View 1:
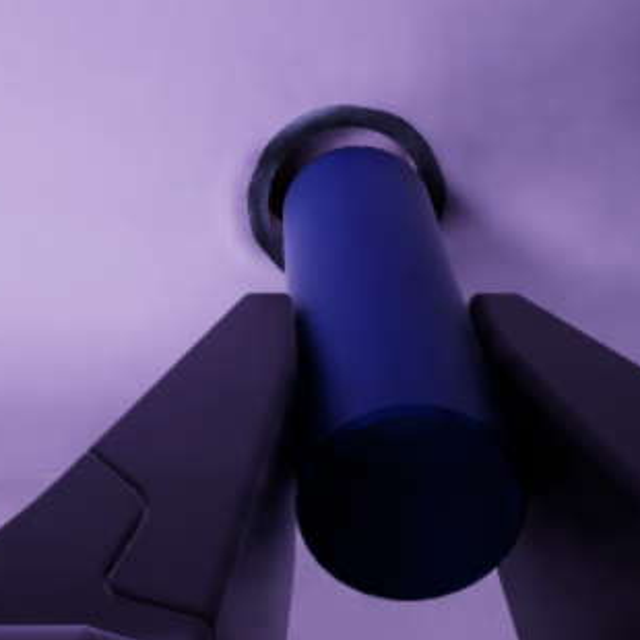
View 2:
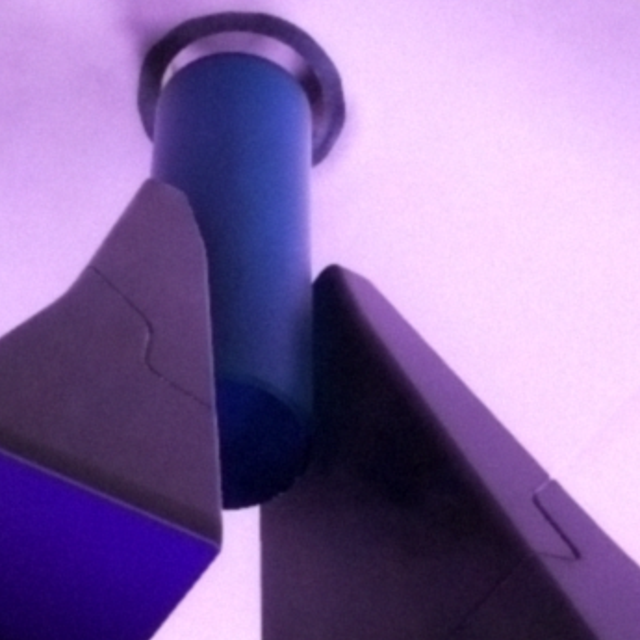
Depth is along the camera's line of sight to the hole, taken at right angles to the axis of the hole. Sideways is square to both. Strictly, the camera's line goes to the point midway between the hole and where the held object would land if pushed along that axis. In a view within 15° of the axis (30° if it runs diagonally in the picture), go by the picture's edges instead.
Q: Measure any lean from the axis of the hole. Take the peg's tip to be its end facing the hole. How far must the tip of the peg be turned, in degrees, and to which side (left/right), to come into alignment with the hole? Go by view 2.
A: 4.6 degrees, right
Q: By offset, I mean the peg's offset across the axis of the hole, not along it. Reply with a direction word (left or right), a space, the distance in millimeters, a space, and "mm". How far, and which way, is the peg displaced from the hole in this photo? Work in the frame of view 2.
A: left 0.6 mm
